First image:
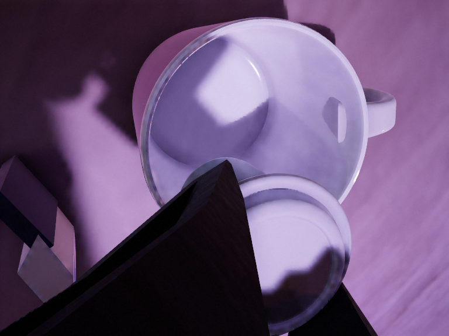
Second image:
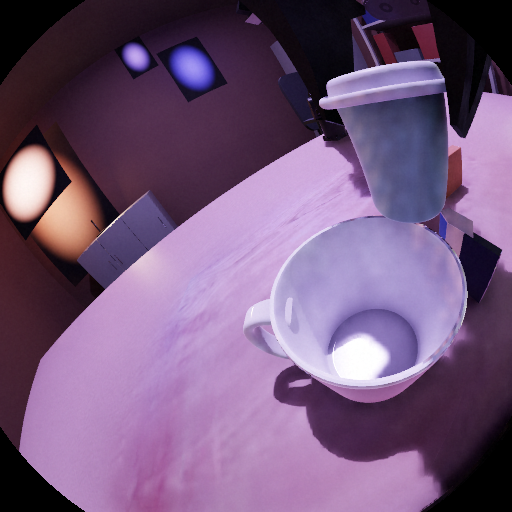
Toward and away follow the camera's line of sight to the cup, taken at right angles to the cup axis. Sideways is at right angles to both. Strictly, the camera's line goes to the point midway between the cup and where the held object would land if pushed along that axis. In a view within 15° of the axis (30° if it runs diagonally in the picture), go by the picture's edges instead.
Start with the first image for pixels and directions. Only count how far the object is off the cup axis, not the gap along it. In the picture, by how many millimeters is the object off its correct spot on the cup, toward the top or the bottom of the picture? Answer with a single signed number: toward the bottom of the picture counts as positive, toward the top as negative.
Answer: +8.0 mm
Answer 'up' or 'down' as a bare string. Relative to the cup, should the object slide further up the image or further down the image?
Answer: up
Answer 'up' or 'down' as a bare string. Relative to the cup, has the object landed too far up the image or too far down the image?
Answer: down
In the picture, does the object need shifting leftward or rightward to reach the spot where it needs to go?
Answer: It needs shifting rightward.
